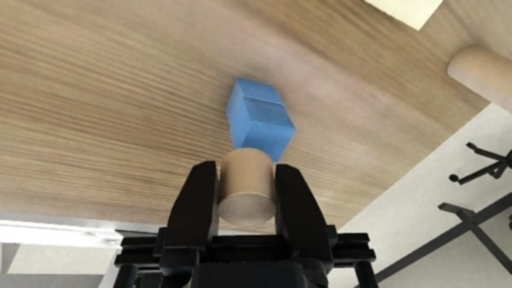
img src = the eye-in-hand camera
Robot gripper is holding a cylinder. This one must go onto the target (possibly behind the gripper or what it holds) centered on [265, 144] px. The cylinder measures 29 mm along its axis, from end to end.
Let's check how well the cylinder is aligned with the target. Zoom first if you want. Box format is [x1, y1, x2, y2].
[170, 50, 350, 230]
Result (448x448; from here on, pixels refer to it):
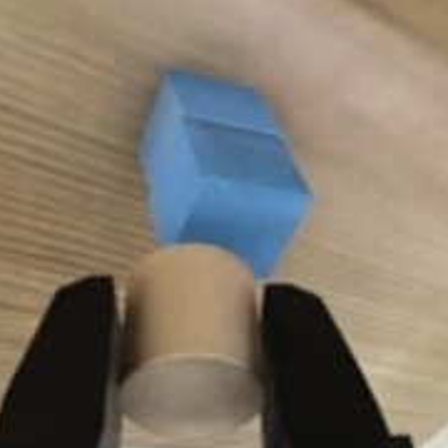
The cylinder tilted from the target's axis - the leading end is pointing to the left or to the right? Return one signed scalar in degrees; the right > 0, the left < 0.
11
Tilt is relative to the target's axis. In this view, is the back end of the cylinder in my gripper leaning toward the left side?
Yes
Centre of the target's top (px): (238,236)
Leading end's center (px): (191,287)
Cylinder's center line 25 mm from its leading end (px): (191,382)
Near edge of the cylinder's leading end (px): (174,242)
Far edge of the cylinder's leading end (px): (205,326)
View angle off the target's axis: 46°
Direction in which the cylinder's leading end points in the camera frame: [-0.03, -0.68, 0.73]
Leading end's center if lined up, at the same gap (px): (251,270)
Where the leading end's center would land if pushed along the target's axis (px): (181,251)
